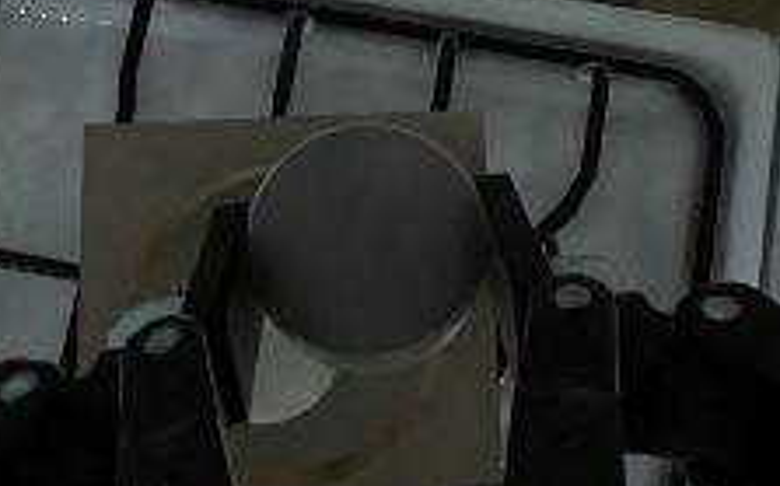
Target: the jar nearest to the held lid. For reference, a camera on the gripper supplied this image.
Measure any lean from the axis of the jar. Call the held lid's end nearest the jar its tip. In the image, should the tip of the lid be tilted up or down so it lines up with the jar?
up
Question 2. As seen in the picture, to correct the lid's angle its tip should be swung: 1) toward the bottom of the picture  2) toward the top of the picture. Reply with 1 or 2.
2
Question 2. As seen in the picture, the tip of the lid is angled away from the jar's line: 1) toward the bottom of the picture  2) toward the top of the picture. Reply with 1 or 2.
1
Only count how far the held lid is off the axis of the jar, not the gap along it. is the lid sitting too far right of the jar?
yes
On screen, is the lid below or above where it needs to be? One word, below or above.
above
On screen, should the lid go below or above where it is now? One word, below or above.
below
